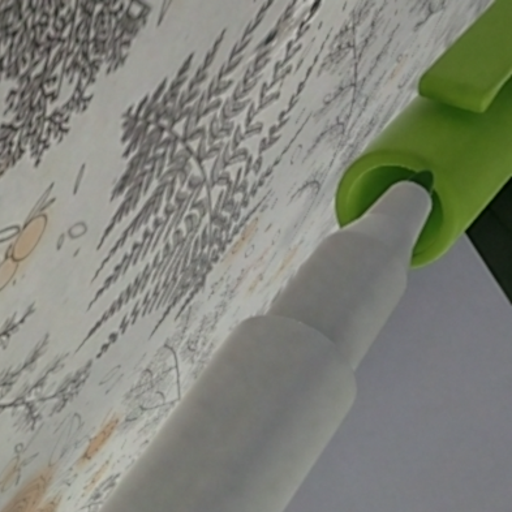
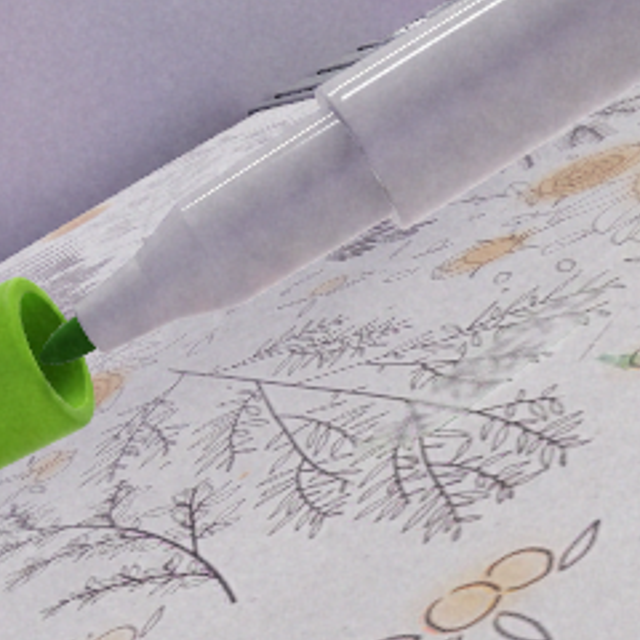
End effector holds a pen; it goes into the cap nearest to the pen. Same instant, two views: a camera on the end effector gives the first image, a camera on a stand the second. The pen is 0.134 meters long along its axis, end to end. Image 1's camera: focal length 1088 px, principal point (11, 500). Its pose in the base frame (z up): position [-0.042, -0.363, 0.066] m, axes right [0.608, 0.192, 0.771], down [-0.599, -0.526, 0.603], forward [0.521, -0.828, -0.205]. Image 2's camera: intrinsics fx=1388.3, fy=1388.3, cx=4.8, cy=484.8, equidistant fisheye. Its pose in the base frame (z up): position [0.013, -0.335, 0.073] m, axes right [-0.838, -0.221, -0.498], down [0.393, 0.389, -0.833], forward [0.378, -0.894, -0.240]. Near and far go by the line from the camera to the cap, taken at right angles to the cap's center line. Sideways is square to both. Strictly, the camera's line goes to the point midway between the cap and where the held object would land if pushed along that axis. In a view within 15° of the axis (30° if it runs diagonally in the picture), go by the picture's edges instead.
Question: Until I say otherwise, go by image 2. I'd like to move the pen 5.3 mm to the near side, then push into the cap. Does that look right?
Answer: No. That move goes the wrong way. Tilt the pen's tail end 6.0 deg toward the bottom of the picture and 9.1 deg to the near side, pivoting on its leading end. Move the pen 5.3 mm to the far side. Then guide it straight in.
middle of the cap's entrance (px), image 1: (394, 211)
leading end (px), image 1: (429, 172)
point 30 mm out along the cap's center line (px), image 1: (216, 404)
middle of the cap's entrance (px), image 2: (53, 350)
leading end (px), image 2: (40, 361)
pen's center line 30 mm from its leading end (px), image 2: (444, 106)
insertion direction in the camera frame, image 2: [-0.84, 0.39, 0.38]
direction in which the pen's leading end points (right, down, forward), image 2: [-0.83, 0.51, 0.23]
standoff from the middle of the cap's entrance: 0.6 mm
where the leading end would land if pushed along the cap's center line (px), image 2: (32, 365)
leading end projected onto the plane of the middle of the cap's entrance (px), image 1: (432, 168)
